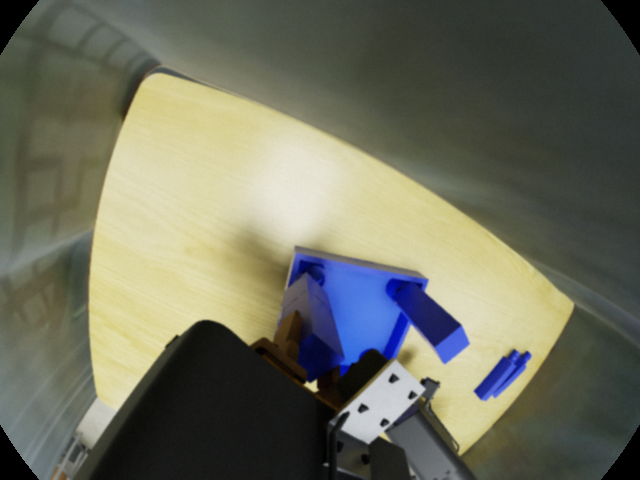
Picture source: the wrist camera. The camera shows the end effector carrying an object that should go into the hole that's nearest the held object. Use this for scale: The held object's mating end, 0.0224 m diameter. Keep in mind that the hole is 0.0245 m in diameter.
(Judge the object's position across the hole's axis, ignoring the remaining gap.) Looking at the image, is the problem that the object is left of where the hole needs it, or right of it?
It's left of it.

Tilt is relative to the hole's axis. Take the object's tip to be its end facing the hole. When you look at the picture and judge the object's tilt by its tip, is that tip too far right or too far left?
The tip is too far right.

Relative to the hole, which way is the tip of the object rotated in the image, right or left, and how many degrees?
Right, 2 degrees

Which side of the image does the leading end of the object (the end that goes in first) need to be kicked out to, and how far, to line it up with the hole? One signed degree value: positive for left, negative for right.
2°
